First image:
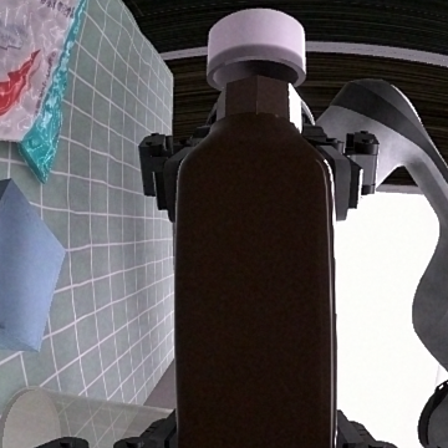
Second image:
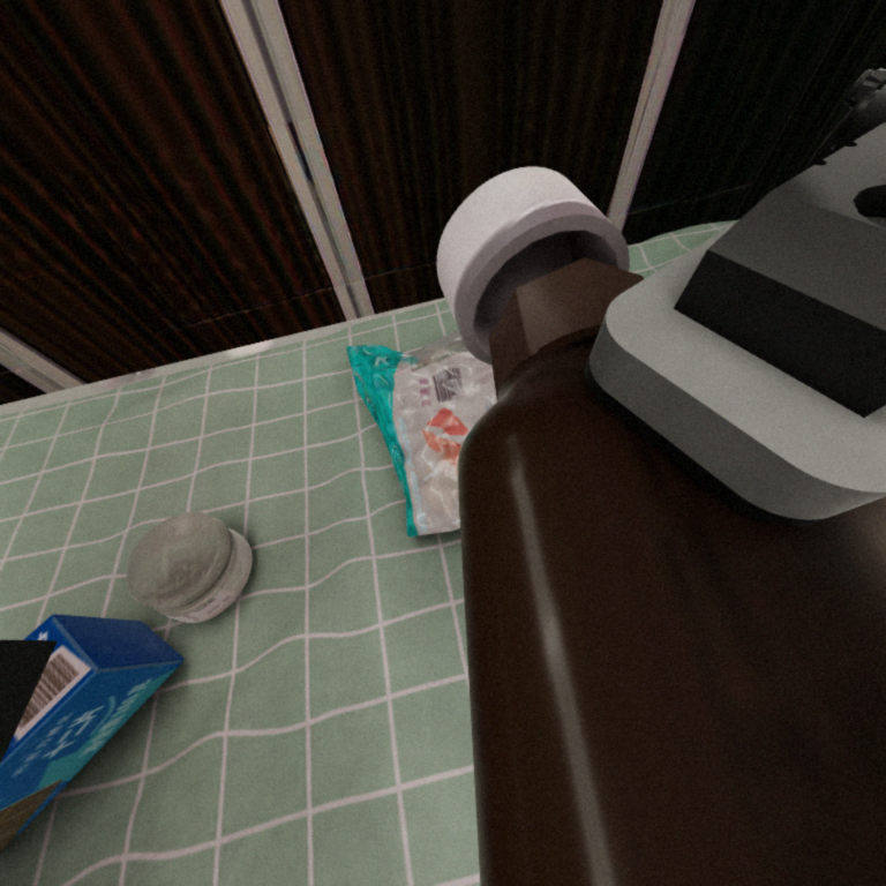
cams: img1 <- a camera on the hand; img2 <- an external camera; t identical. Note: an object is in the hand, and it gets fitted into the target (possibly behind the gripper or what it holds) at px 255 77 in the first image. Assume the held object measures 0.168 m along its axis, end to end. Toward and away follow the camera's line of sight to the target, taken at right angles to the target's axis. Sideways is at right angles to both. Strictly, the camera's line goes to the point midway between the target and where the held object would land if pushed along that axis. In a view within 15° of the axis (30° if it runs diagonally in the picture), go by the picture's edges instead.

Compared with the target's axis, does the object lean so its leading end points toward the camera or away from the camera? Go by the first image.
away
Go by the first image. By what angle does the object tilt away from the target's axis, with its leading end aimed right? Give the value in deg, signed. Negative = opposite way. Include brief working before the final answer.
Leading end at [258, 98]
50 mm back along its center line: [258, 225]
If it were straight, that would be at [260, 229]
The difference has a component of 1.7 px left
At about 2.87 px/mm, that's 1.7 / 2.87 = 0.6 mm
Its rear end leans asin(0.6 / 50) = 1° that way, so its leading end points right
=> 1
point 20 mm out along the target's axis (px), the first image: [256, 125]
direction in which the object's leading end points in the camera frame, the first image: [0.01, -1.00, 0.02]
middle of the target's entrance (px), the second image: [544, 307]
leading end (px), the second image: [564, 330]
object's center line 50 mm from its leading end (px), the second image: [646, 601]
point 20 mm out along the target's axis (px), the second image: [587, 373]
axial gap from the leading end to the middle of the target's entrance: 8.8 mm
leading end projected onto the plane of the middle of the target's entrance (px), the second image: [546, 303]
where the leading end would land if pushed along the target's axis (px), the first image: [258, 77]
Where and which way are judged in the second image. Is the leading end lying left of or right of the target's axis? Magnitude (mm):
right, 0.9 mm
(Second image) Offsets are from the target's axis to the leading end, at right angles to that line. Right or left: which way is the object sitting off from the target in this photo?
right
